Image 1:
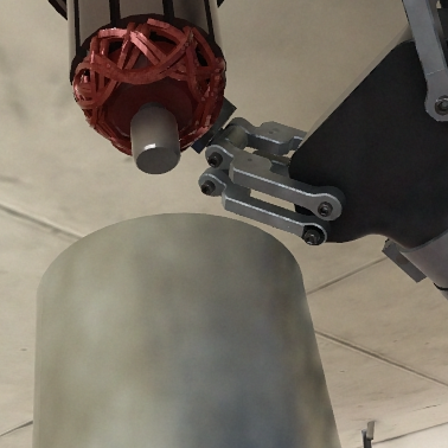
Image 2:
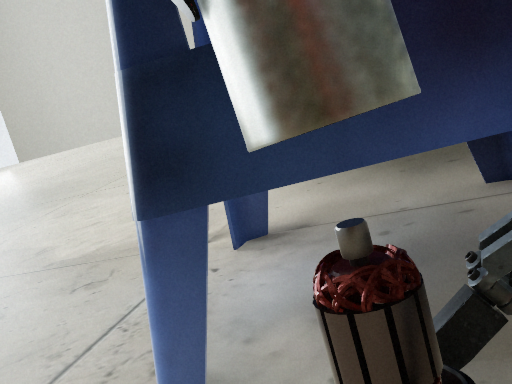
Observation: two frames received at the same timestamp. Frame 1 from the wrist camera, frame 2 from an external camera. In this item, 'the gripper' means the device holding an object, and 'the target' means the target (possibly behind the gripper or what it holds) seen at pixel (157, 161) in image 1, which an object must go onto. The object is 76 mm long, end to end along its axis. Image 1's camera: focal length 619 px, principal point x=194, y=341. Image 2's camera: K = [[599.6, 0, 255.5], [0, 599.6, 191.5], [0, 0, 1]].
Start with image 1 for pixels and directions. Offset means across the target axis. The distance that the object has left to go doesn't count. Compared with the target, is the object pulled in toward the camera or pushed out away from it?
Pushed out

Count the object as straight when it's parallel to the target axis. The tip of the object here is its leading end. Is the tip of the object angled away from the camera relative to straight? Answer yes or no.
yes

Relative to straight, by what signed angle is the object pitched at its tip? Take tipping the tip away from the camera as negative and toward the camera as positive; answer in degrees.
-8°
